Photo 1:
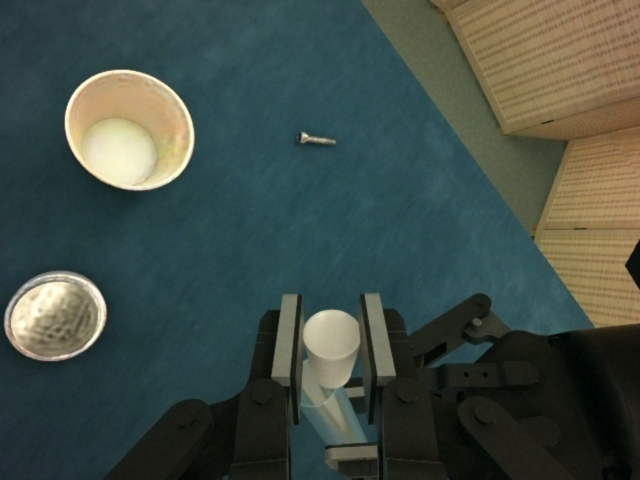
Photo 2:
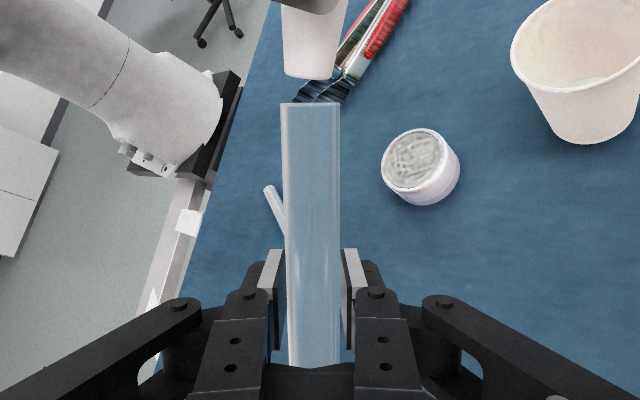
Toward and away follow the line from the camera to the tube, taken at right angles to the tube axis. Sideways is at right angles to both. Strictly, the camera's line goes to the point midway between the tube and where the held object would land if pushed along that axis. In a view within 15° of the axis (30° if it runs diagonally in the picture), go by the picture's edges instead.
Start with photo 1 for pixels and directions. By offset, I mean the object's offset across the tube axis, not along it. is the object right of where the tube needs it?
yes

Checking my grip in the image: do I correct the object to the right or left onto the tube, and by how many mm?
Left, 8.4 mm

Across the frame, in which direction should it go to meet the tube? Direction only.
left

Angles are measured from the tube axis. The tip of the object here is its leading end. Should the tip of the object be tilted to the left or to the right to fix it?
The tip should be tilted to the right.

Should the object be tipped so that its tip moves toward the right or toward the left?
Its tip should move toward the right.

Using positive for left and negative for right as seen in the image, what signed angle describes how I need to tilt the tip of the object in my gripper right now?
-13°

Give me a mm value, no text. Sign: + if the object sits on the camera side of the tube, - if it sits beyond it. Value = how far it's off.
4.3
